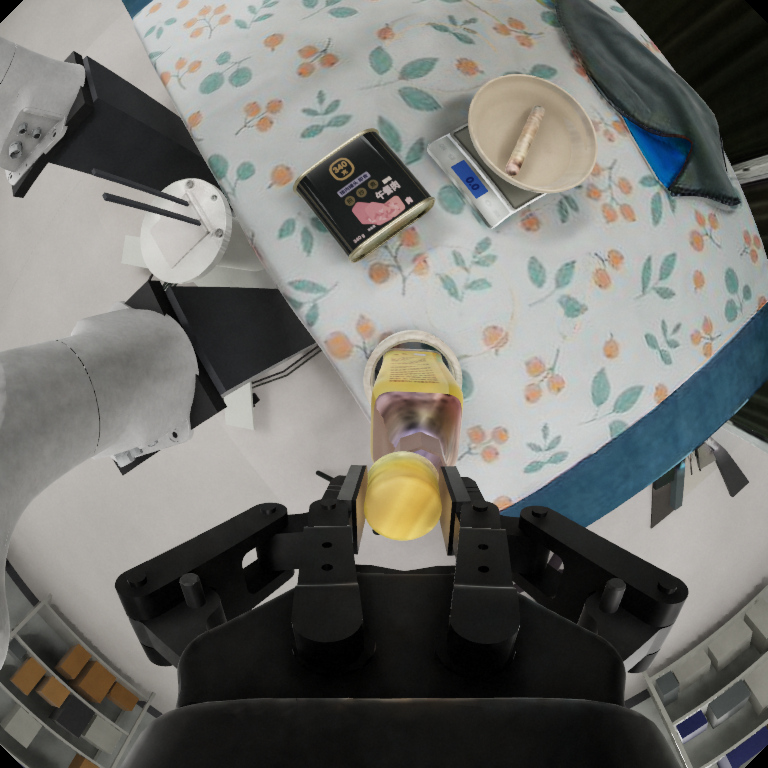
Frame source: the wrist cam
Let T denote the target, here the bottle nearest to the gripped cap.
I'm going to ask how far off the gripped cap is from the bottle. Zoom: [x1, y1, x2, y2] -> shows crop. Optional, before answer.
[320, 400, 500, 580]
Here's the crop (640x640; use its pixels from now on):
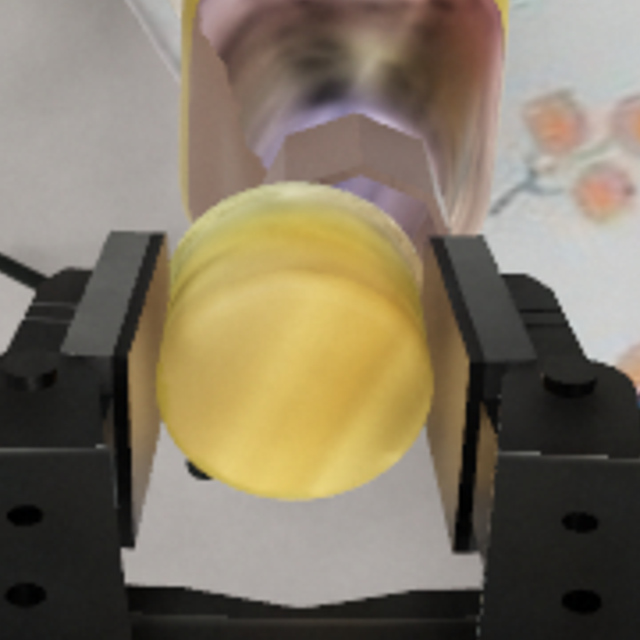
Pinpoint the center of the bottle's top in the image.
(355, 259)
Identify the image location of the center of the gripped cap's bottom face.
(294, 299)
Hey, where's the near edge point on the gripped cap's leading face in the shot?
(289, 181)
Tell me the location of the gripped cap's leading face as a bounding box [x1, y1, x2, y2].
[163, 181, 425, 405]
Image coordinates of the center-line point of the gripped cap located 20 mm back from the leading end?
(295, 389)
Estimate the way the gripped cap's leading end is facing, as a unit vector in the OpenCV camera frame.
[0.04, -0.25, 0.97]
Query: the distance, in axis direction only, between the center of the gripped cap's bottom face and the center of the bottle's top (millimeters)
7.1 mm
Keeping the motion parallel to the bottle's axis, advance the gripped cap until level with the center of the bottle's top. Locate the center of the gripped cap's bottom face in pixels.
(295, 272)
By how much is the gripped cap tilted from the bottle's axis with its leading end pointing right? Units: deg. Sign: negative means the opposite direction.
0
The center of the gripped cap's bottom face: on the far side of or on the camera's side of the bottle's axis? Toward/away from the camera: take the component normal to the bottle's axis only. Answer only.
Far side
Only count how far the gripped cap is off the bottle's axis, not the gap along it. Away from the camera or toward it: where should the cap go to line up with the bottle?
Toward it
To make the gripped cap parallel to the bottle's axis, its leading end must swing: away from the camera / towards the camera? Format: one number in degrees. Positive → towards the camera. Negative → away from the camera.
-1
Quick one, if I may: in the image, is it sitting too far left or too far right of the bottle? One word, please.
left
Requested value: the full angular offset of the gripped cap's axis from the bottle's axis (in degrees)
1°
